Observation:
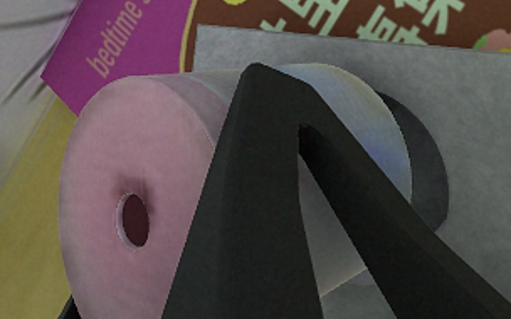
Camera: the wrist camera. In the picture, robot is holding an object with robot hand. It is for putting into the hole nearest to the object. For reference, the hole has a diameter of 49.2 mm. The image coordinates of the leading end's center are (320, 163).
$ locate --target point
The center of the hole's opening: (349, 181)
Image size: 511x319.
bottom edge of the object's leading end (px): (323, 268)
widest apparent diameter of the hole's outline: 205 px
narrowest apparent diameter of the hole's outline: 180 px
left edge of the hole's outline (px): (262, 174)
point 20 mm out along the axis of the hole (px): (326, 199)
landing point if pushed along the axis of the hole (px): (333, 155)
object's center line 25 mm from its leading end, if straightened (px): (281, 183)
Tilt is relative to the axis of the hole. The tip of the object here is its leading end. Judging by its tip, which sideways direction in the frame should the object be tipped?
Left
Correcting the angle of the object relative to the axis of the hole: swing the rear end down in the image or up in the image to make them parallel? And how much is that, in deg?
1.9° up
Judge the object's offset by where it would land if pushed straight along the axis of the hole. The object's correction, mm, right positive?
4 mm
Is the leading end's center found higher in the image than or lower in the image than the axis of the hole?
higher
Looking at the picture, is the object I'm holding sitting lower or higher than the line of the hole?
higher
